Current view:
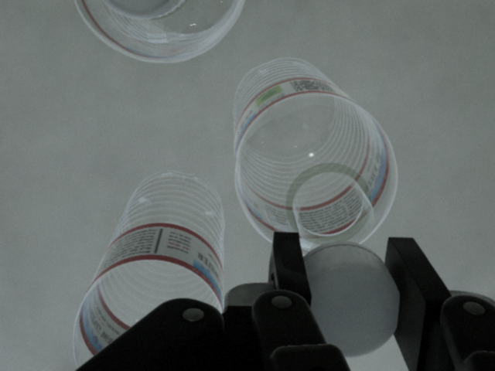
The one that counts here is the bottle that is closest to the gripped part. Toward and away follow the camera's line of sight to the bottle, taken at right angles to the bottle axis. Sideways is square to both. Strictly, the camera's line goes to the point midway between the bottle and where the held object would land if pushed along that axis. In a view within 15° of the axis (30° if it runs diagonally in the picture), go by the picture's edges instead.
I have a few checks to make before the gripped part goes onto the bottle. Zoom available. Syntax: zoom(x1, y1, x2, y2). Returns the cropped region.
zoom(200, 100, 440, 340)
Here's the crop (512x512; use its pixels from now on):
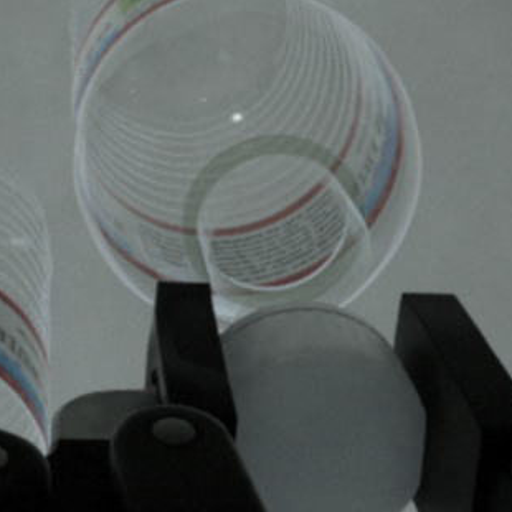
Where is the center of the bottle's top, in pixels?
(274, 225)
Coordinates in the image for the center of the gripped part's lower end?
(297, 401)
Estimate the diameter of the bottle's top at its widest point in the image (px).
187 px
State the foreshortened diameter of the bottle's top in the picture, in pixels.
170 px
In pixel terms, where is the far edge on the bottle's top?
(307, 303)
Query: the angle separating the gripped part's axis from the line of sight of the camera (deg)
27 deg
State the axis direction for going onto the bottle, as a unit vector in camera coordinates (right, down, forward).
[-0.04, -0.32, 0.95]
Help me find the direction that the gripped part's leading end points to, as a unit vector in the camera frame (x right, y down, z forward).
[-0.02, -0.27, 0.96]
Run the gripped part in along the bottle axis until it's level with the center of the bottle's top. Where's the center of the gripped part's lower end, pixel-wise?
(251, 279)
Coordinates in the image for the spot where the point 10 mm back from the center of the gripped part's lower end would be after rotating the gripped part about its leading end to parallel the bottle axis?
(312, 440)
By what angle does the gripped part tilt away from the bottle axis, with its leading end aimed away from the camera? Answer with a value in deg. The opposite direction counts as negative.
3
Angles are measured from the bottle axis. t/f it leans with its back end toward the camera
true
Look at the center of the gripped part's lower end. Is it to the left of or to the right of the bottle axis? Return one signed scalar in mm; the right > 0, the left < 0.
-6.9
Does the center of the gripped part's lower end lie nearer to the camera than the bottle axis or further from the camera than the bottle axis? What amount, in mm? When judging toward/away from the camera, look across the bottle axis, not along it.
further, 7.2 mm
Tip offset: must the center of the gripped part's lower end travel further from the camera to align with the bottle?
no
